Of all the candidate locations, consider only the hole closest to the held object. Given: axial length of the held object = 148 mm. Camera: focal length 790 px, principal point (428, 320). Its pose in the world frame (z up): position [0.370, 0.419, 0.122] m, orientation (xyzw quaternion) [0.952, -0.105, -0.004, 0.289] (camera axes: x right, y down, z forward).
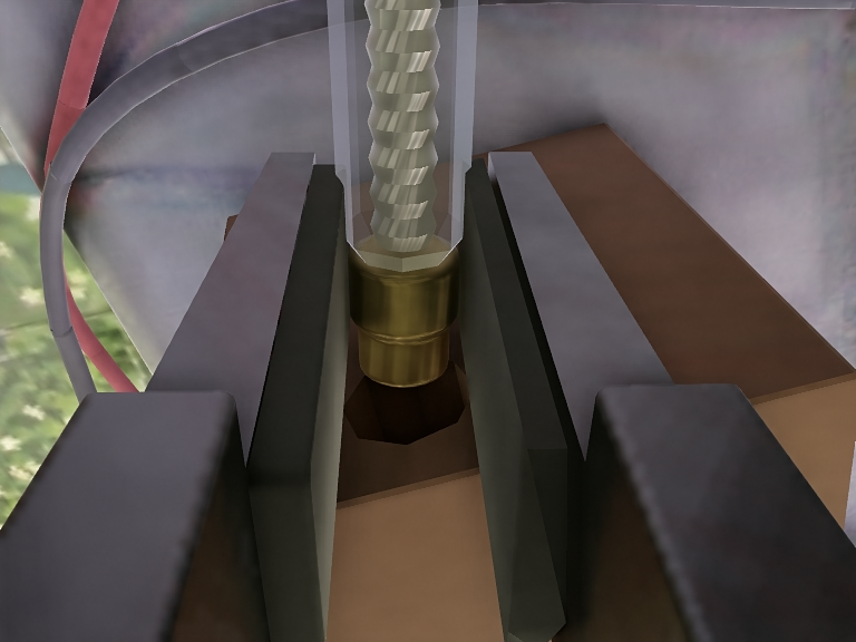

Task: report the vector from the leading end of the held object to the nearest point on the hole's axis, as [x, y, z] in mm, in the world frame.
[0.0, 0.0, 3.4]
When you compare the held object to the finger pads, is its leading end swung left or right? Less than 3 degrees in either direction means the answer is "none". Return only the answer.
none
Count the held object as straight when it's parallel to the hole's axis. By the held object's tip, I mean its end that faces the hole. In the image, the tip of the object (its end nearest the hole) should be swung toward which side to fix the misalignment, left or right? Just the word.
right
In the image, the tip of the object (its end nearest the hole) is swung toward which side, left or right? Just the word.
left
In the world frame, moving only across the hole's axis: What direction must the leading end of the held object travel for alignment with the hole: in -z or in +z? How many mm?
+z, 3.4 mm
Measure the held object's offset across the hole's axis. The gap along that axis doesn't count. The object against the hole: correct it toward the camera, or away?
toward the camera
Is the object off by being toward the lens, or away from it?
Away from the lens, 3.4 mm.
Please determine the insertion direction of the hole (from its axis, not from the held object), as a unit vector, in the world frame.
[0.00, -1.00, 0.00]
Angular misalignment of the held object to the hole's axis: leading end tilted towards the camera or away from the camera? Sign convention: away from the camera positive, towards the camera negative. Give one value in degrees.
-1
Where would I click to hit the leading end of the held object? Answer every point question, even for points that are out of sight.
(404, 368)
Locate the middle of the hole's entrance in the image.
(407, 398)
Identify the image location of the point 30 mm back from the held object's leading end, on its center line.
(402, 71)
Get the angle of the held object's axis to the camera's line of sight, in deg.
56 degrees
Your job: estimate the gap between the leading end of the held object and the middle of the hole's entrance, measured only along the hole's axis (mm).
1.2 mm
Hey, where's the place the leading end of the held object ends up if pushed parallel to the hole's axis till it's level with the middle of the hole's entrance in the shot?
(406, 377)
